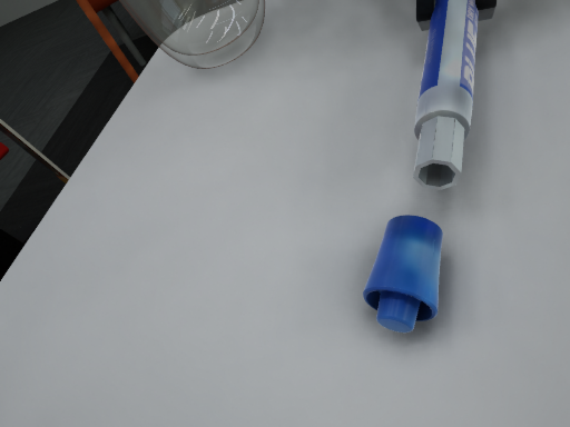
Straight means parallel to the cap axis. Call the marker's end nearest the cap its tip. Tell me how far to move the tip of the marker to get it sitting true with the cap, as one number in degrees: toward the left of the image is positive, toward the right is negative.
3°
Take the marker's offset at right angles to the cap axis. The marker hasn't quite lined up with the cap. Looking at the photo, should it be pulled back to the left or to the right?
It should be pulled back to the left.
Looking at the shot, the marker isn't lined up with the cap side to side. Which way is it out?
Right
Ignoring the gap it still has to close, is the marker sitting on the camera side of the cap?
Yes
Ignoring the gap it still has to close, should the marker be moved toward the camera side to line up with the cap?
No
